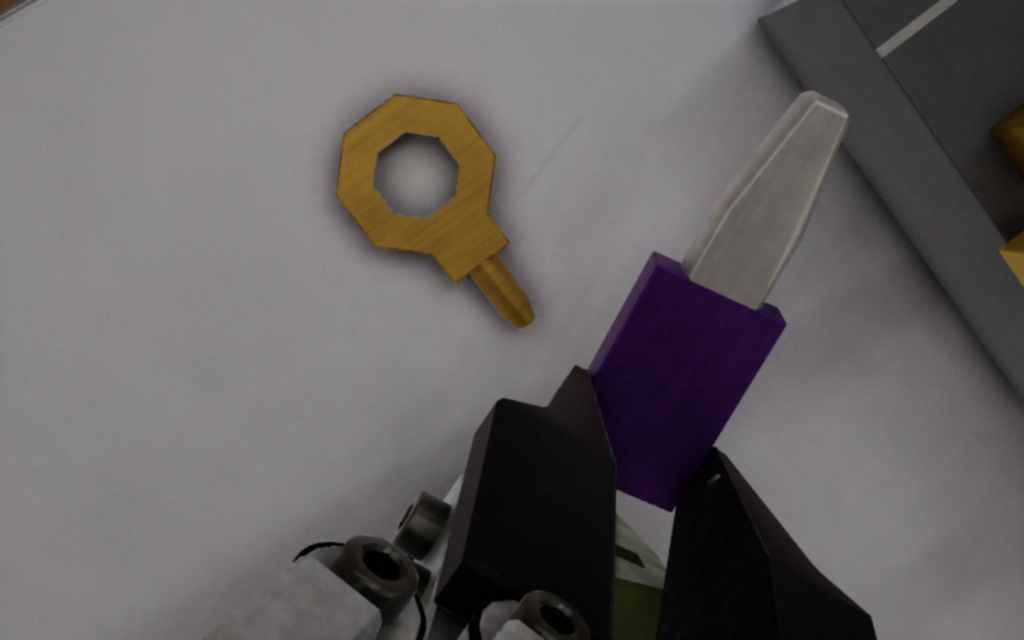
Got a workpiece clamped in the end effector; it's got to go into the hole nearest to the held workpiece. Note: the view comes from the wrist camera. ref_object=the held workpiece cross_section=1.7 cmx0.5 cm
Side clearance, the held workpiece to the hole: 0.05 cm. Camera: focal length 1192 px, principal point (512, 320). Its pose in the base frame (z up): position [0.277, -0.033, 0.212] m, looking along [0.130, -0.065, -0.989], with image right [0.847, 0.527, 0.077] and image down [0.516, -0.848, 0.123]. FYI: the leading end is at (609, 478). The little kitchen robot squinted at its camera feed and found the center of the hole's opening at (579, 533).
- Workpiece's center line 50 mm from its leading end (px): (819, 116)
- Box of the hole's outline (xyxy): [513, 498, 646, 569]
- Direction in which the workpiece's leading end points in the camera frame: [-0.43, 0.83, 0.34]
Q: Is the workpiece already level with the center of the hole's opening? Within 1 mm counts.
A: No
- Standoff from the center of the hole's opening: 9 mm
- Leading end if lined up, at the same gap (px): (609, 472)
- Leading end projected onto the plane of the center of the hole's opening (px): (578, 540)
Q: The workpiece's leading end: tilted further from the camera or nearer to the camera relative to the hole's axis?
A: Further
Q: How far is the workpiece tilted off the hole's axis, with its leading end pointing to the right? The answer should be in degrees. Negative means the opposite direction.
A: -4
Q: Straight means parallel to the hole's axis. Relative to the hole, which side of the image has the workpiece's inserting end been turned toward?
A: Left
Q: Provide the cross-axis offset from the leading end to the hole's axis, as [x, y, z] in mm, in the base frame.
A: [0.8, 0.1, -4.1]
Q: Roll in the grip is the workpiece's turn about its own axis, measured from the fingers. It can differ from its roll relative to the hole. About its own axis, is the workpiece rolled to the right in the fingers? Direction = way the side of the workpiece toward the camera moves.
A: Yes
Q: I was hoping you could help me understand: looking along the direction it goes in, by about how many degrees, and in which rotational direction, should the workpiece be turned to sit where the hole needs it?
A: 3° clockwise
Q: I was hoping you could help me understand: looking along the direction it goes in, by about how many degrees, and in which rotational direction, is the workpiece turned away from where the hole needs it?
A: 3° counterclockwise
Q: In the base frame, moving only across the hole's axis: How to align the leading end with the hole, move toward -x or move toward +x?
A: +x
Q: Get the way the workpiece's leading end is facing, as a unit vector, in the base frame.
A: [0.11, -0.96, -0.27]
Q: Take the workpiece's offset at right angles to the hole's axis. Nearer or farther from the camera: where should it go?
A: farther
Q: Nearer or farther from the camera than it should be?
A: nearer
